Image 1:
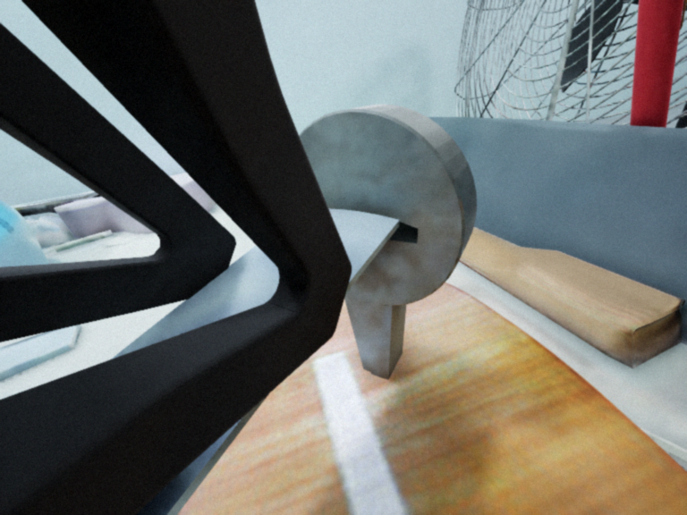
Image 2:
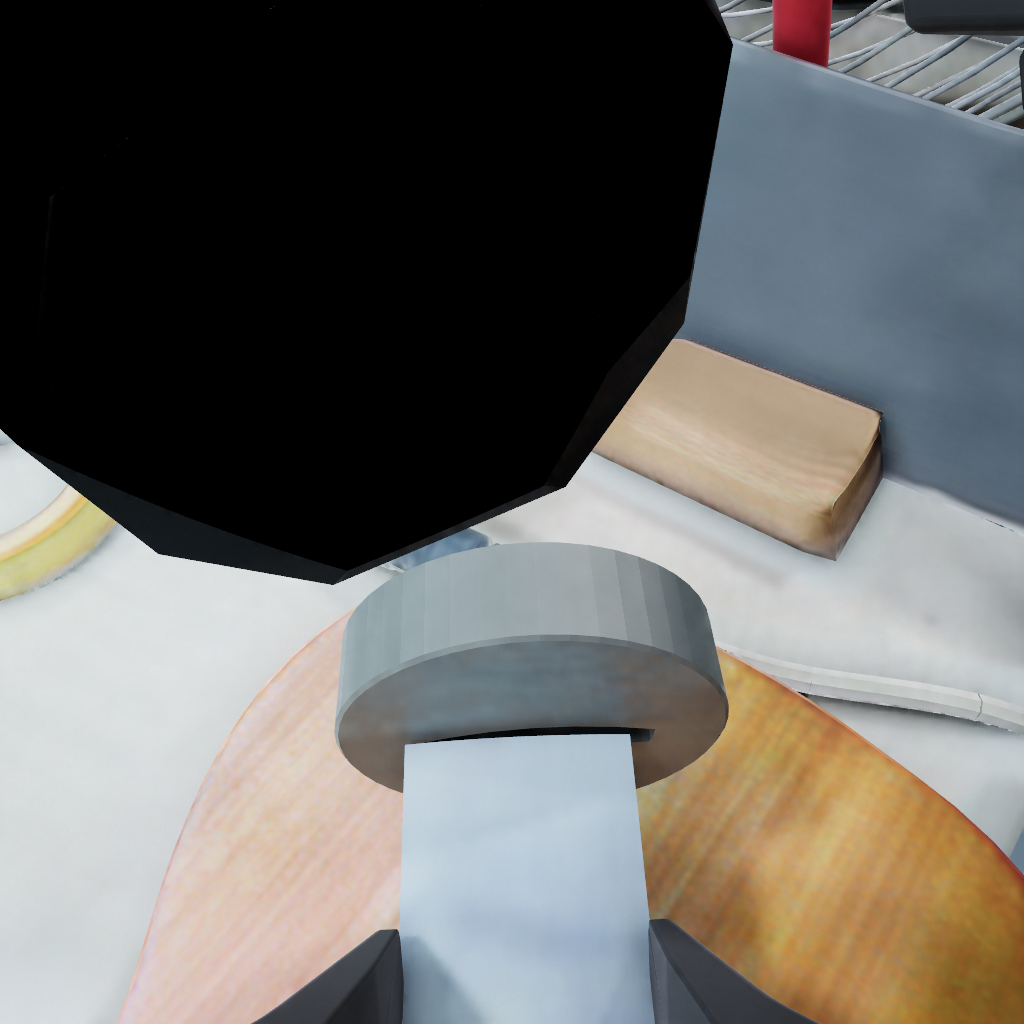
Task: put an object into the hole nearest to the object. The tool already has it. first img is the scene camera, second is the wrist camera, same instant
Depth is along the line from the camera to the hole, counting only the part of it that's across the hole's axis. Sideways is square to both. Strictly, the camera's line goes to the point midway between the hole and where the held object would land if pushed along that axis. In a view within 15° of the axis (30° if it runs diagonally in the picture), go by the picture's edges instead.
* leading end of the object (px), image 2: (517, 739)
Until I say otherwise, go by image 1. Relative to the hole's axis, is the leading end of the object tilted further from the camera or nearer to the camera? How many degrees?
nearer, 6°
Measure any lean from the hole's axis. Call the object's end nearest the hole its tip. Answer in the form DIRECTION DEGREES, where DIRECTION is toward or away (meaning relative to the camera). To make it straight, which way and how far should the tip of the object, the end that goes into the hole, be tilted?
away 6
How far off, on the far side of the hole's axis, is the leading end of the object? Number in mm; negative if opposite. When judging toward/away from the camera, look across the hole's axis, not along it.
0
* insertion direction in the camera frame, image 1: [0.53, -0.47, 0.70]
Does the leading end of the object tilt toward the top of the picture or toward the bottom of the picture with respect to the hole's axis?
up
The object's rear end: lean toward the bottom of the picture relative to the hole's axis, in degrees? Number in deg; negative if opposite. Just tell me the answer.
+6
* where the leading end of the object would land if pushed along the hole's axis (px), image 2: (516, 730)
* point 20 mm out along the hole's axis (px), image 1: (316, 254)
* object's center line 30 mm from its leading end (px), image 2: (525, 960)
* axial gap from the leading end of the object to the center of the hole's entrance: 1 mm
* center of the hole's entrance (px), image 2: (532, 738)
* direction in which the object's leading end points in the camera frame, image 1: [0.52, -0.59, 0.61]
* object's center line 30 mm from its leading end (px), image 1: (277, 279)
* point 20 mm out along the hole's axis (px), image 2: (541, 871)
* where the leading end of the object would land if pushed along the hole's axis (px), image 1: (348, 213)
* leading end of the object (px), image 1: (345, 214)
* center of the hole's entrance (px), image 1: (356, 224)
